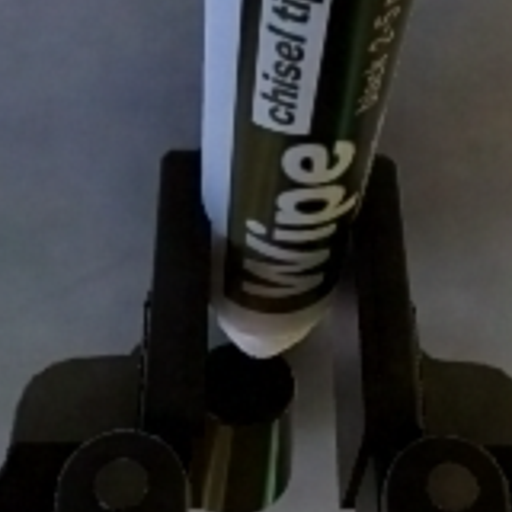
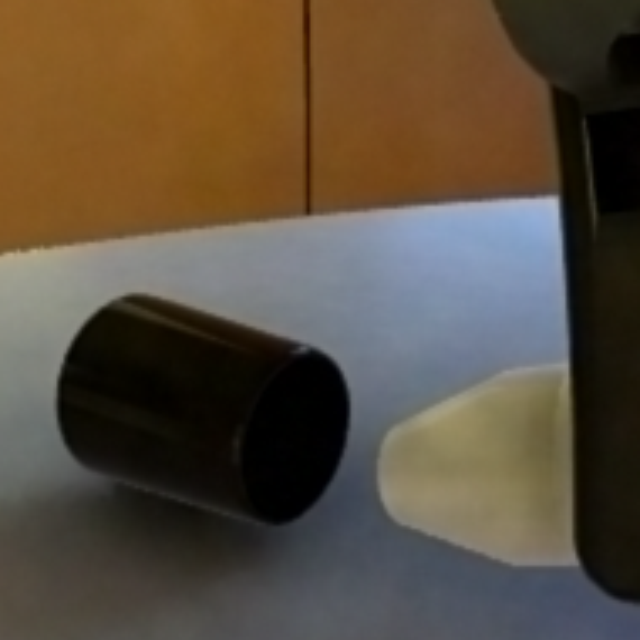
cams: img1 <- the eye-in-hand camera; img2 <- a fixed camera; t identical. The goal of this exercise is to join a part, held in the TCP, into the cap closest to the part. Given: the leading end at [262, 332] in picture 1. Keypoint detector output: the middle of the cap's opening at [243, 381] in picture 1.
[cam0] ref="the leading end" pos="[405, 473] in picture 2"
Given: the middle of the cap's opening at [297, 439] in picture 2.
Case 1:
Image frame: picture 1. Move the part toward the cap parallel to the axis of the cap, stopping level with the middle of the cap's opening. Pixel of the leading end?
[255, 384]

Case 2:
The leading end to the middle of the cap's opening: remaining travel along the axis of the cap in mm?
12.4 mm

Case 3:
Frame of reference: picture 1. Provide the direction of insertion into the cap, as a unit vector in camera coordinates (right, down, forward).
[-0.13, 0.77, 0.63]

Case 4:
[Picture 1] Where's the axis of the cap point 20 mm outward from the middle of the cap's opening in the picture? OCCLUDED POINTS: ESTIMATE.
[253, 293]

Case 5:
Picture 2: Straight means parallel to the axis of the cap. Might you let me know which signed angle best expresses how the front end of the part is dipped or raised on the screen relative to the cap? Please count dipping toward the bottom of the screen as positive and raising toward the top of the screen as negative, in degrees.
+16°

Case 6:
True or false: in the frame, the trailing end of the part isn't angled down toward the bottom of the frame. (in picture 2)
True

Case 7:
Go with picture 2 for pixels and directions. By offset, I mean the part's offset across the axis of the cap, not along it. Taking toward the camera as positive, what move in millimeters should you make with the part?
-1.9 mm

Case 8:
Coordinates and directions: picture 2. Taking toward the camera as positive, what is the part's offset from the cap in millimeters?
1.9 mm

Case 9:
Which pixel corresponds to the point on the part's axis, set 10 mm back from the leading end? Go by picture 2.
[519, 467]

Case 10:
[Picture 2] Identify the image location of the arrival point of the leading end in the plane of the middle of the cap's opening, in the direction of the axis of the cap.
[285, 437]

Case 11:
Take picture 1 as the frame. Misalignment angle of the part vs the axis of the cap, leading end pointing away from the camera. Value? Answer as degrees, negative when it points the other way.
17

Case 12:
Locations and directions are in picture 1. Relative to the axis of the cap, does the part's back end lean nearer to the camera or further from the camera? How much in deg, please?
Nearer, 17°
